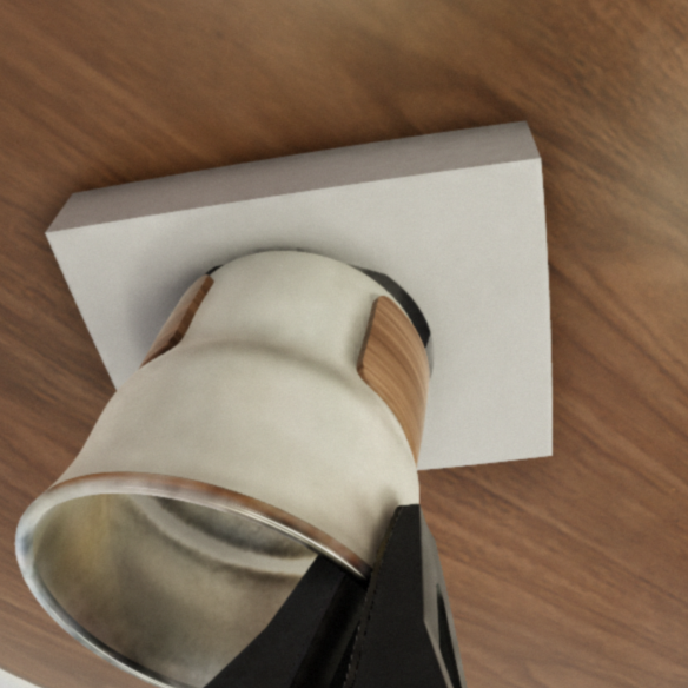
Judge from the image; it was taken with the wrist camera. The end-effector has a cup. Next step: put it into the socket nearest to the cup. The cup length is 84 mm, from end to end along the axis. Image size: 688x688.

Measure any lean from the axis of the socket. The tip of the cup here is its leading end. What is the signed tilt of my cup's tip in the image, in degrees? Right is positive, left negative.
7°

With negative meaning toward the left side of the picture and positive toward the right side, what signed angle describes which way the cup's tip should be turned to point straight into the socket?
-7°

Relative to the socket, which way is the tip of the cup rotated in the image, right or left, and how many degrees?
Right, 7 degrees

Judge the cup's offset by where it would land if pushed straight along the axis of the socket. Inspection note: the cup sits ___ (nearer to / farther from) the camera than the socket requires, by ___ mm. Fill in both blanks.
Nearer to, 5 mm

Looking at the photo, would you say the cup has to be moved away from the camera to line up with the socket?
Yes
